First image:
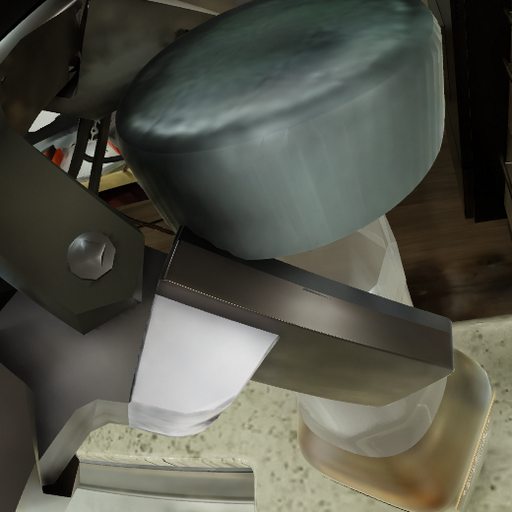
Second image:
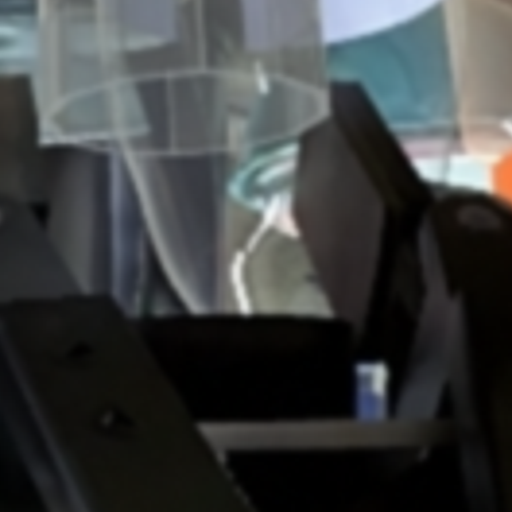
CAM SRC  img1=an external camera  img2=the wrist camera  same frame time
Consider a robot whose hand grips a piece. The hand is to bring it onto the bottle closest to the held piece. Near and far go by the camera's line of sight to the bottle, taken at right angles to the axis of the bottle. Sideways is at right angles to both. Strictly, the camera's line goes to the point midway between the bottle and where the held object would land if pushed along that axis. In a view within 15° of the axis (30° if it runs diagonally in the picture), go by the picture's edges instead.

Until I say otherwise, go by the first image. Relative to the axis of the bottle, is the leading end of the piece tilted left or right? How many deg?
1.2° left
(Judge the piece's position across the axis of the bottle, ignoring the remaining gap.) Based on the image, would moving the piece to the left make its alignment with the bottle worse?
No
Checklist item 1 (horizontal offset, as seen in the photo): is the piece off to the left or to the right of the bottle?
Right
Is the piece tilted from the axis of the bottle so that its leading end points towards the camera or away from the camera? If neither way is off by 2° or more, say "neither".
neither
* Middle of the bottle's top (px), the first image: (299, 256)
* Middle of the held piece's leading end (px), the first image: (294, 140)
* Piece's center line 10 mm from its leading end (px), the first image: (274, 79)
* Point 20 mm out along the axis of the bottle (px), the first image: (257, 175)
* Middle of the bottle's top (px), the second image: (186, 117)
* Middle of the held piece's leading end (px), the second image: (188, 331)
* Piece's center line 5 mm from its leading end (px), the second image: (188, 372)
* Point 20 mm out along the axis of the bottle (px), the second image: (193, 282)
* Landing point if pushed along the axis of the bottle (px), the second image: (180, 134)
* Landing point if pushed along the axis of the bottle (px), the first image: (338, 249)
